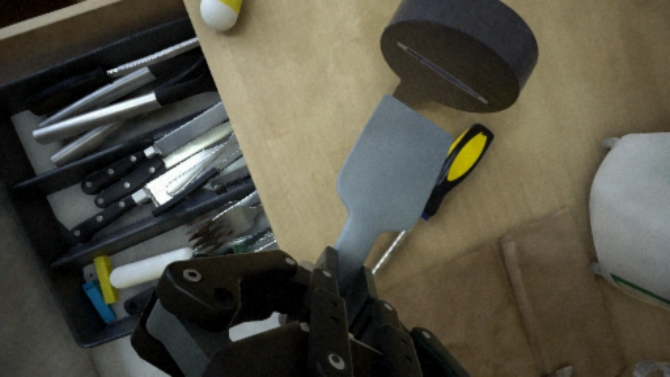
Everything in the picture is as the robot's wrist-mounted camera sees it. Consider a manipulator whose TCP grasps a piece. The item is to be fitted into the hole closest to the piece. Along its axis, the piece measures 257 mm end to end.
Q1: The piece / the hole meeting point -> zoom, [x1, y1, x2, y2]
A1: [310, 0, 650, 340]
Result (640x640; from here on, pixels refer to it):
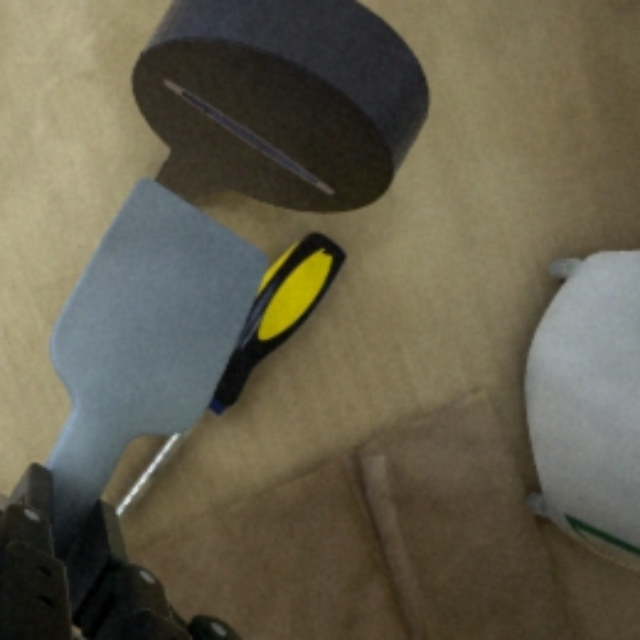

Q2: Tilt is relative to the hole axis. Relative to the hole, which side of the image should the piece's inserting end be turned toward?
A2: Right

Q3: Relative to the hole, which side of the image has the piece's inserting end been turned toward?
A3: Left

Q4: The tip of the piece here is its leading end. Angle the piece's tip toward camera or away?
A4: toward

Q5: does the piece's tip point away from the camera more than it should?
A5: yes

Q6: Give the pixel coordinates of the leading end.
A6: (208, 215)

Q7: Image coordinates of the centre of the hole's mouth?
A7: (250, 138)

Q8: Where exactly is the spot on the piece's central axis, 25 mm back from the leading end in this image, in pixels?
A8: (177, 276)

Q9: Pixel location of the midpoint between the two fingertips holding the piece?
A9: (57, 512)

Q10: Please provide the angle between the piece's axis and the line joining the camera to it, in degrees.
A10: 60

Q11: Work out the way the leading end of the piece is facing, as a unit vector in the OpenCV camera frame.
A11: [0.46, -0.86, 0.22]

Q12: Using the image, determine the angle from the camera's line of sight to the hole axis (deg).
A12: 63

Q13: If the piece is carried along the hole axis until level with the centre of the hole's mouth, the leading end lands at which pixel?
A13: (251, 138)
